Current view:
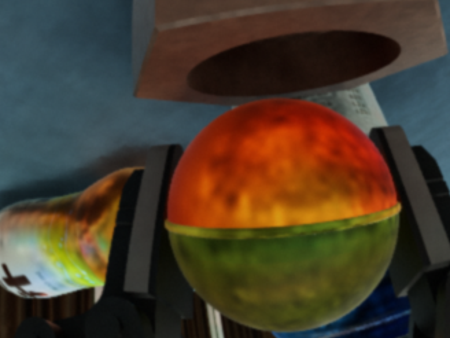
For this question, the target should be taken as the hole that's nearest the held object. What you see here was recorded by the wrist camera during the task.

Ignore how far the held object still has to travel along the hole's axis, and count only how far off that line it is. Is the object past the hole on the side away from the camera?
Yes
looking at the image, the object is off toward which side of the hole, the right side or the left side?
the left side
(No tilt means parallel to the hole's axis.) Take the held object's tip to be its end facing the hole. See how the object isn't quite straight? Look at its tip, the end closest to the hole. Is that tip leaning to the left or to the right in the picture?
Right
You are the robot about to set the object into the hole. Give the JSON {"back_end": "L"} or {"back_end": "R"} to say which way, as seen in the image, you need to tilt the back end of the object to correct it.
{"back_end": "R"}
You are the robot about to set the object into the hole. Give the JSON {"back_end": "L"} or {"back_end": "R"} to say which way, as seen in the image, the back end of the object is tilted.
{"back_end": "L"}
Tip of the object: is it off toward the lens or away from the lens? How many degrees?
Away from the lens, 4.3°
